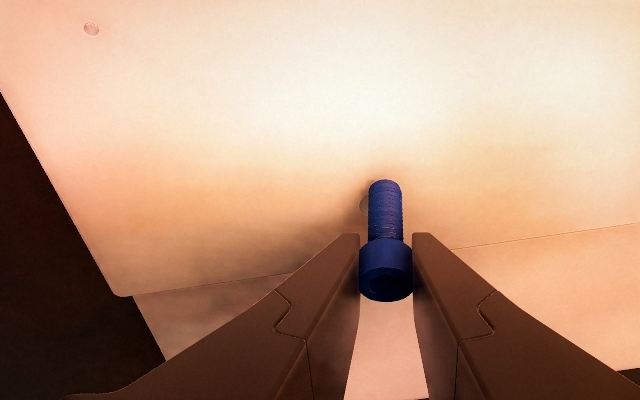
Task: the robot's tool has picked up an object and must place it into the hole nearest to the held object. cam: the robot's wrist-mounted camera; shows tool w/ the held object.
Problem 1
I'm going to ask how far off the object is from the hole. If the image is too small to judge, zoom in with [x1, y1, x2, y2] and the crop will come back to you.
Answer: [280, 140, 480, 340]
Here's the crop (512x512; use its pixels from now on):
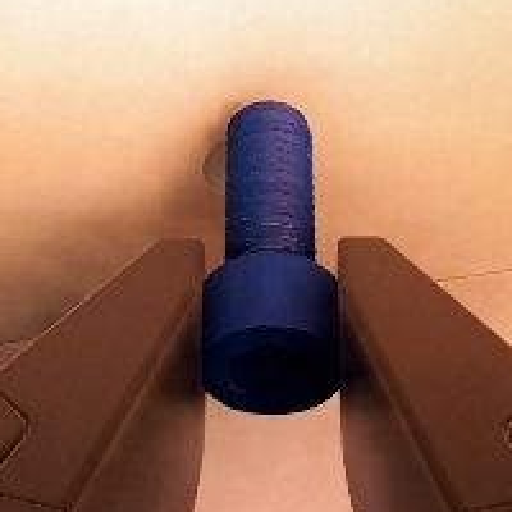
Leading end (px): (269, 131)
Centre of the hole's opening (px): (248, 165)
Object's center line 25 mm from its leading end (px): (271, 339)
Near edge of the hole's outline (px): (240, 134)
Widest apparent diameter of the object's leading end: 86 px
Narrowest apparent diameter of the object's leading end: 61 px
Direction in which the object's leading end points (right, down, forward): [0.07, -0.71, 0.70]
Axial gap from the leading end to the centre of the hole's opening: 2.7 mm
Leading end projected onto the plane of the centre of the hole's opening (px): (264, 112)
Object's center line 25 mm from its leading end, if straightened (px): (320, 333)
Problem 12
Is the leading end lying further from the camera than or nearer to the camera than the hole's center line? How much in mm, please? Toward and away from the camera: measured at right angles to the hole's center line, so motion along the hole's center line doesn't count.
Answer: Nearer, 6.7 mm
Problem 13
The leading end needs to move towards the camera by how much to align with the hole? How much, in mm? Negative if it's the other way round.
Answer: -6.7
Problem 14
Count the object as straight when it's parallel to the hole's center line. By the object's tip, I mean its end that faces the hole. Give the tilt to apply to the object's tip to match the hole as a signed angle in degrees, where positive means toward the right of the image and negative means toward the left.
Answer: -10°
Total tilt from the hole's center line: 10 deg
